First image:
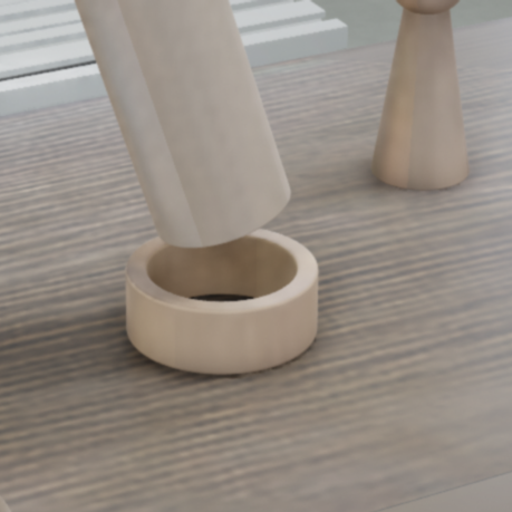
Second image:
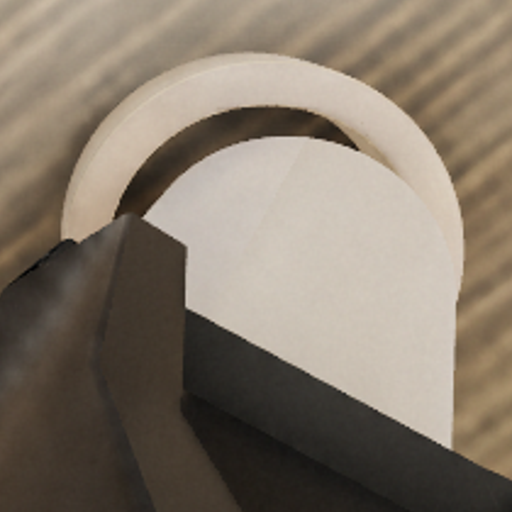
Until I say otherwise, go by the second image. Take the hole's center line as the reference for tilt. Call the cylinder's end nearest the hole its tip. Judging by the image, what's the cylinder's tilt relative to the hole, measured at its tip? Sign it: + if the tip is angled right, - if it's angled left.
16°
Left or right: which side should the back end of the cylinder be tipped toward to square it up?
Right
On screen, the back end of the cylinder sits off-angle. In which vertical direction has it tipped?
Down
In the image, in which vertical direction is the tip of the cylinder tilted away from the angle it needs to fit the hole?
Up
